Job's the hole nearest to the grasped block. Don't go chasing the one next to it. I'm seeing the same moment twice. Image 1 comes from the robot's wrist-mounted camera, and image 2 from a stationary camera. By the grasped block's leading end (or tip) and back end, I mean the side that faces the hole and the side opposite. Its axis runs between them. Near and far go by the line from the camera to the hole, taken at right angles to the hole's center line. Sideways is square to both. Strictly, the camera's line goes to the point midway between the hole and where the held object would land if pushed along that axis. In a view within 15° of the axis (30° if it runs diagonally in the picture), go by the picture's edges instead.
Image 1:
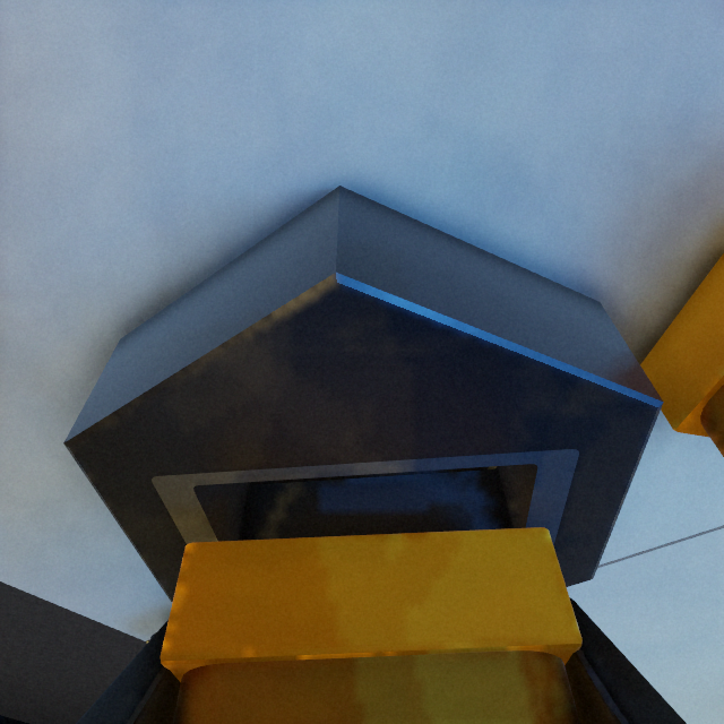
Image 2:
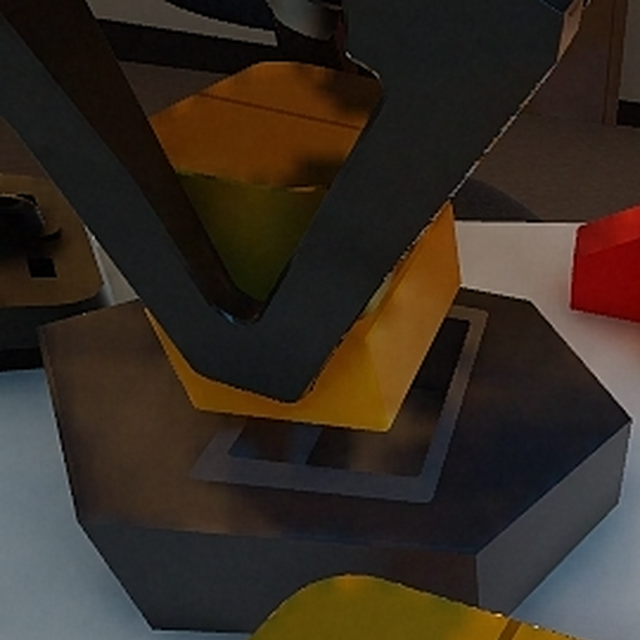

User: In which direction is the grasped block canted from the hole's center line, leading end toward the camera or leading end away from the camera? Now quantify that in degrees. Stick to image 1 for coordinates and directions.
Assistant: Toward, 3 degrees

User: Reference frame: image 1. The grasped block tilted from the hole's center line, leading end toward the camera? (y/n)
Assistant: Yes

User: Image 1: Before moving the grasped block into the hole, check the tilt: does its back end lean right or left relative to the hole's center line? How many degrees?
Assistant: Right, 1 degree

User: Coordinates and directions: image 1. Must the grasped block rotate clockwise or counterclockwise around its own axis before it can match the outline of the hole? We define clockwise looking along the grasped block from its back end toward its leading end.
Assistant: Counterclockwise

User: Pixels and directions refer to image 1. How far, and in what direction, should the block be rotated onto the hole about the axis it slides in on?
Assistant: 3 degrees counterclockwise

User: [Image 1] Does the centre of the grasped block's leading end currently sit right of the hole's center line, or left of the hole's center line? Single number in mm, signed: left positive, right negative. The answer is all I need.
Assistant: 0.3

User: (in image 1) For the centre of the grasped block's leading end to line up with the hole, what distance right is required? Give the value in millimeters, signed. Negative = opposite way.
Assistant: 0.3

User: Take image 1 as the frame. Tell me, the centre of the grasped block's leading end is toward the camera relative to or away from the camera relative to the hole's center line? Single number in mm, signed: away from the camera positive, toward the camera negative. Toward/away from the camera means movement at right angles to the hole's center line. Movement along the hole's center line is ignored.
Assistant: 2.3

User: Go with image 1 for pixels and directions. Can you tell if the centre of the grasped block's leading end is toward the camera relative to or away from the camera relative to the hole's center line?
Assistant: Away
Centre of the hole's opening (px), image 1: [369, 524]
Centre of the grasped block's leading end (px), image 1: [369, 574]
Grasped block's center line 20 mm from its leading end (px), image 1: [373, 694]
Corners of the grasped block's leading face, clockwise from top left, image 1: [184, 541], [549, 525], [519, 601], [223, 613]
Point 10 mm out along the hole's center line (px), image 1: [370, 571]
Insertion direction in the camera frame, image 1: [-0.01, -0.65, 0.76]
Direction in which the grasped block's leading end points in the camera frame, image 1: [-0.03, -0.69, 0.73]
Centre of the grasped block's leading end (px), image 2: [351, 334]
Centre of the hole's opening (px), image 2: [370, 376]
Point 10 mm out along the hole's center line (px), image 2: [363, 335]
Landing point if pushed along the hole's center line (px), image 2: [359, 373]
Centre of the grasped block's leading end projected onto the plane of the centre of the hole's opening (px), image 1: [367, 530]

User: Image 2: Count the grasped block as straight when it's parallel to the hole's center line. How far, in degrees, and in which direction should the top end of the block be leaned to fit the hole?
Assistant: 3° to the right

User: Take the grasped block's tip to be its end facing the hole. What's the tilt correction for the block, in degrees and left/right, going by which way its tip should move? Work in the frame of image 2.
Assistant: 3° left
